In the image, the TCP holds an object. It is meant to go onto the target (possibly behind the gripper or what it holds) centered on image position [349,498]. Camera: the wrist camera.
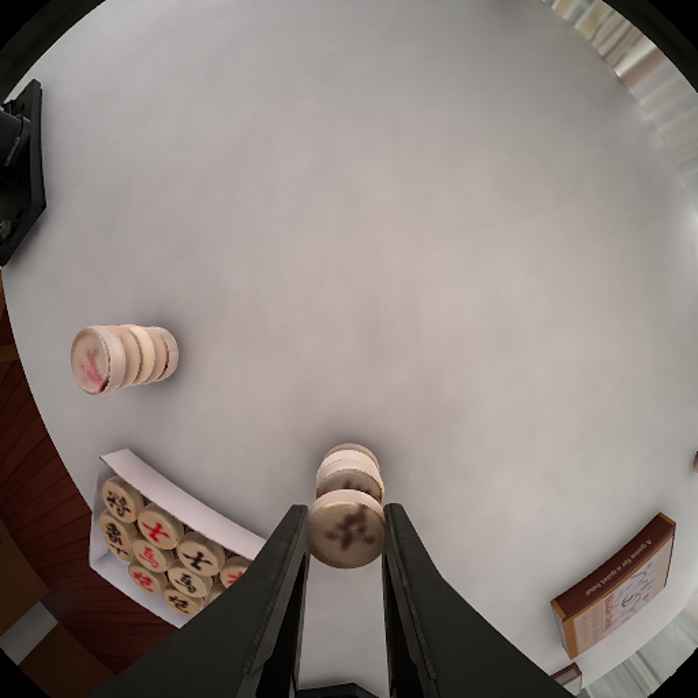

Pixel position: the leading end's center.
(346, 523)
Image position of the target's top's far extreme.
(348, 524)
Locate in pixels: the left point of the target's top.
(315, 496)
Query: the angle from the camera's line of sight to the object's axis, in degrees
28 degrees
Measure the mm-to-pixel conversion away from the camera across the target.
2.2
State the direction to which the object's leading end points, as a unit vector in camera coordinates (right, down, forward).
[0.01, 0.06, 1.00]
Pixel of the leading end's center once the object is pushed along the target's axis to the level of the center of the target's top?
(347, 494)
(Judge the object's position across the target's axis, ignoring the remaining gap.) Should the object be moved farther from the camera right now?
Yes
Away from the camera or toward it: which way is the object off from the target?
toward
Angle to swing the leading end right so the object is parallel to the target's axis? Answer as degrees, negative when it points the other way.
0
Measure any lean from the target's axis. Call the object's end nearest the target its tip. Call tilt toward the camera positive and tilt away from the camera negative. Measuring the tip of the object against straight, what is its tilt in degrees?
-8°
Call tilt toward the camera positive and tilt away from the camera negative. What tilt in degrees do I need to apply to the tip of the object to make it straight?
+8°
